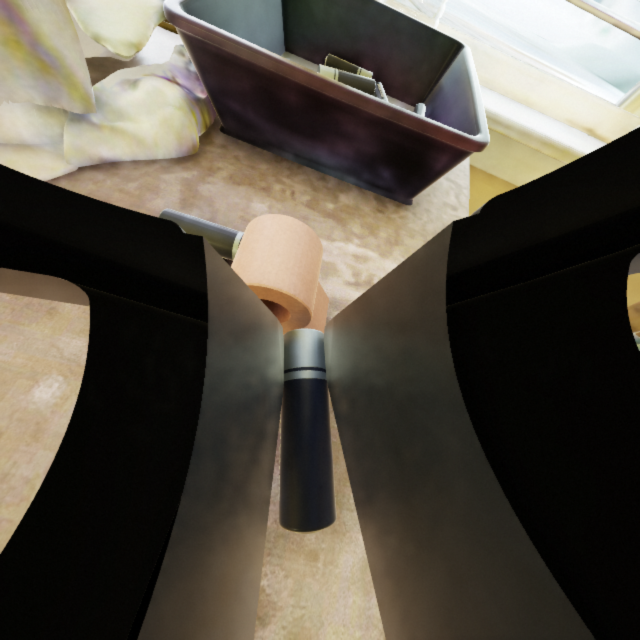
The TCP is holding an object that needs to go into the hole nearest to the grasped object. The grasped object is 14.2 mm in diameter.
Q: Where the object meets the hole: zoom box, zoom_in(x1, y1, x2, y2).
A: zoom_in(180, 250, 440, 510)
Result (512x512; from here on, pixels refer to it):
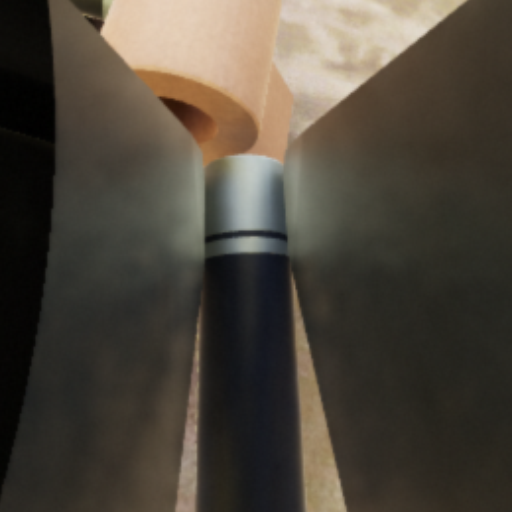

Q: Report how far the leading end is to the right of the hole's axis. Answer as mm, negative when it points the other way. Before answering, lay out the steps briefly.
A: Leading end at (244, 163), hole at (170, 121)
Gap along the axis ≈ 3.5 mm
Pushed straight in, it lands at (247, 145)
Its miss has a component of 79.6 px to the right
Scale that way ≈ 6.01 px/mm
Offset = 79.6 / 6.01 = 13.2 mm
=> 13.2

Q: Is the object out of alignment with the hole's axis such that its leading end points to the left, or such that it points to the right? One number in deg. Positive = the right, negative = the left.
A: -11

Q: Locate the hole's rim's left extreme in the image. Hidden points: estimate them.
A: (123, 111)

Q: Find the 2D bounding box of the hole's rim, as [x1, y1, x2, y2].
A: [122, 96, 217, 143]

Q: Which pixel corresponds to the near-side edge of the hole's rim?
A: (172, 98)

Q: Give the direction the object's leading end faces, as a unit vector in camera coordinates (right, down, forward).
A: [-0.05, -0.90, 0.43]

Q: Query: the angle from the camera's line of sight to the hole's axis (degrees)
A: 64

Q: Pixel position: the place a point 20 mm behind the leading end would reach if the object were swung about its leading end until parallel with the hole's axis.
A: (222, 285)
